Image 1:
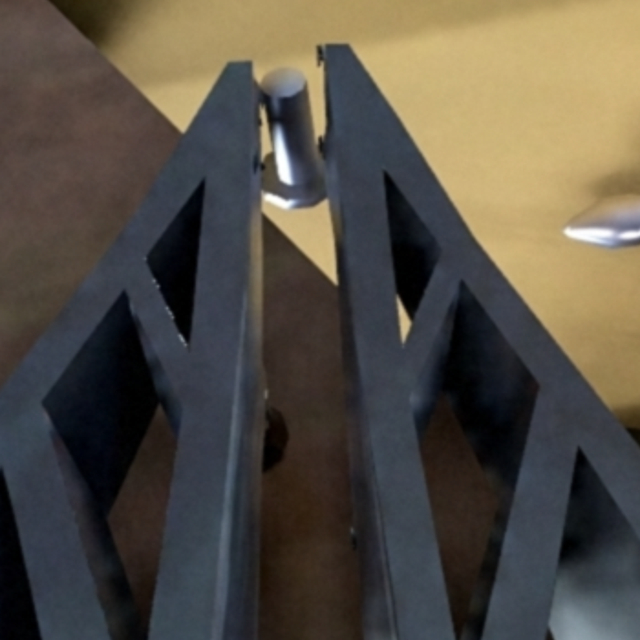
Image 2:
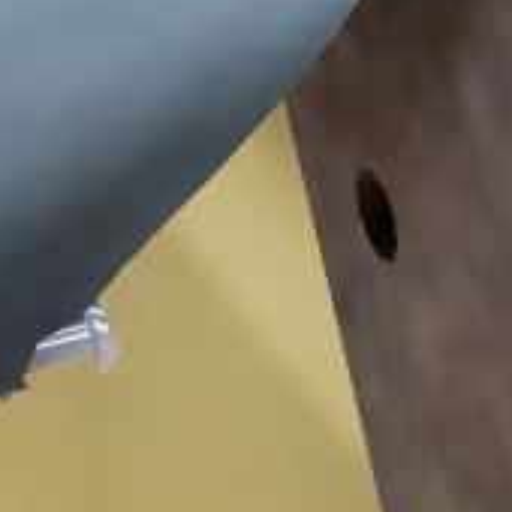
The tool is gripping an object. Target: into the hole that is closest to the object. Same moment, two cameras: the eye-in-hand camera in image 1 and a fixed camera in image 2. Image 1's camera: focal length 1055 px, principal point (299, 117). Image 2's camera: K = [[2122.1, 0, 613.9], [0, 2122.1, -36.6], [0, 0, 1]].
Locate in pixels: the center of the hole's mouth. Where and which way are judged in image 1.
(244, 438)

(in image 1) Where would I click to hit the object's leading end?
(301, 188)

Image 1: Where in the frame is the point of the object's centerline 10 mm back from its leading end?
(282, 74)

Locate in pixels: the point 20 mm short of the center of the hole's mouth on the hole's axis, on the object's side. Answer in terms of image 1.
(188, 254)

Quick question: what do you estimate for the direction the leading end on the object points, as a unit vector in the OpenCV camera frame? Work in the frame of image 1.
[0.11, 0.72, 0.68]

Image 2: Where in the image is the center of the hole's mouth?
(376, 215)

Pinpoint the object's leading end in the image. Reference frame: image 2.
(113, 325)

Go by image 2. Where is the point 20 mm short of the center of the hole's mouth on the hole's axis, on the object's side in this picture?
(69, 309)

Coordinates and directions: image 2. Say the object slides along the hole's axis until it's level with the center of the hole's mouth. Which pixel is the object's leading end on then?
(335, 255)

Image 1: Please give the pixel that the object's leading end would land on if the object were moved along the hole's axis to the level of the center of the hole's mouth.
(327, 329)

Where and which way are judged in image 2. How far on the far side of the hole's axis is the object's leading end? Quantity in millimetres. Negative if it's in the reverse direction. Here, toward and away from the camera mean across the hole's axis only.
10

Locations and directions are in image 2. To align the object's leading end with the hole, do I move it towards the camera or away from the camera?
Towards

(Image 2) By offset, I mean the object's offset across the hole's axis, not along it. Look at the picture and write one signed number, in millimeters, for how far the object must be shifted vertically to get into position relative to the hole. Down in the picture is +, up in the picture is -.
-2 mm

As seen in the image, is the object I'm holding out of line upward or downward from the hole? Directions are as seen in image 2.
downward
